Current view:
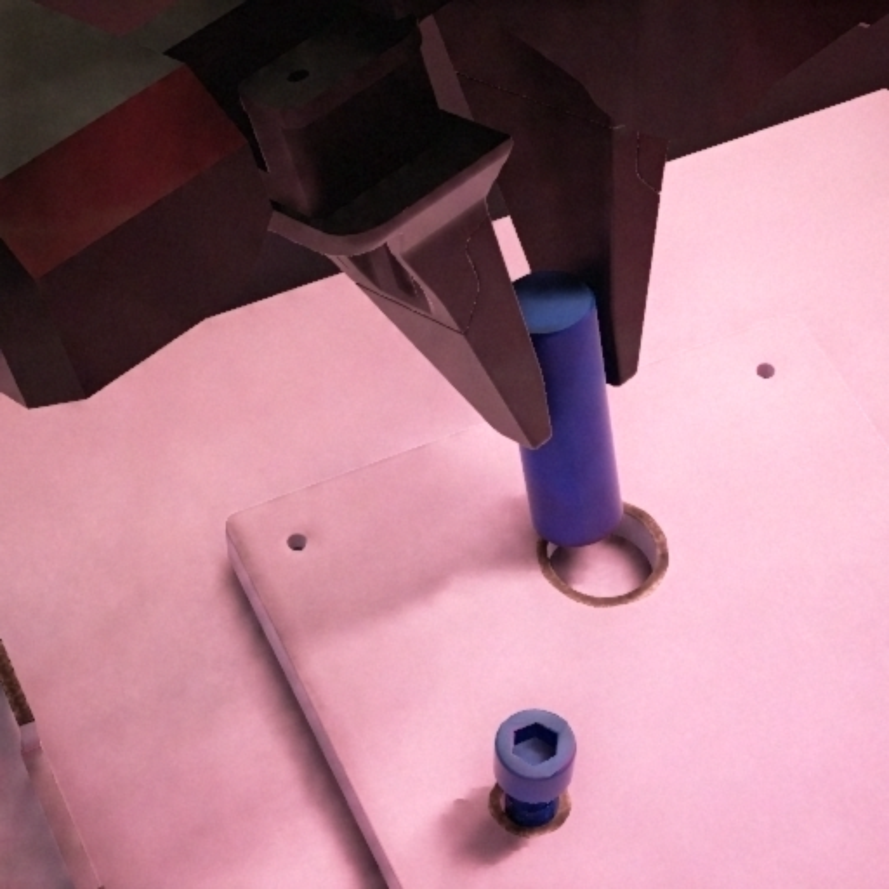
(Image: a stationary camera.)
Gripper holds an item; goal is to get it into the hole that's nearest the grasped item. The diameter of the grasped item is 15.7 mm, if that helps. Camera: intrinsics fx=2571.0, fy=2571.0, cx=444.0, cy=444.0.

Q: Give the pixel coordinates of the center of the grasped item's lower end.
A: (577, 515)

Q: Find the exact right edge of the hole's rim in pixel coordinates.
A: (657, 557)

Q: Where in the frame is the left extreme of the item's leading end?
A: (531, 515)

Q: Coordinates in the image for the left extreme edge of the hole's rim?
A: (547, 545)

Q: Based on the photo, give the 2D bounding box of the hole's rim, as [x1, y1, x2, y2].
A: [547, 506, 656, 597]

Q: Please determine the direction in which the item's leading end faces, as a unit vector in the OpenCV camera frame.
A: [0.14, 0.70, 0.70]

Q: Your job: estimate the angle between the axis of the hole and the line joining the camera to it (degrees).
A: 33°

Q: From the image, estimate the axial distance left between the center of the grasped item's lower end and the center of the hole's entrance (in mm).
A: 3 mm

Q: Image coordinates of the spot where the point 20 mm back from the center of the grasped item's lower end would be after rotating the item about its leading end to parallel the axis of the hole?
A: (584, 447)

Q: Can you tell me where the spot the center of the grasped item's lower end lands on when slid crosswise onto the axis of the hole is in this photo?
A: (603, 540)

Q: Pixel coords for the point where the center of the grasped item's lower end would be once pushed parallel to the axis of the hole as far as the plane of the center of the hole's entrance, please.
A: (576, 525)

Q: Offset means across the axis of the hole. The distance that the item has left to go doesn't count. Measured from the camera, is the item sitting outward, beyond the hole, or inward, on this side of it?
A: Outward

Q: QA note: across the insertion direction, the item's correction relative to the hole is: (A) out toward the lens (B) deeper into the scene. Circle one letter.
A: A

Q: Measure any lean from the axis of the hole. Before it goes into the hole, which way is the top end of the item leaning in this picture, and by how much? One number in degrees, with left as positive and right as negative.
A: 10°

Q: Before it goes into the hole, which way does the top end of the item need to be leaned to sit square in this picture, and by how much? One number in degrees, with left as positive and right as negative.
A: -10°

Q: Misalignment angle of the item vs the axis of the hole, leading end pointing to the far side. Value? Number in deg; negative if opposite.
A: -8
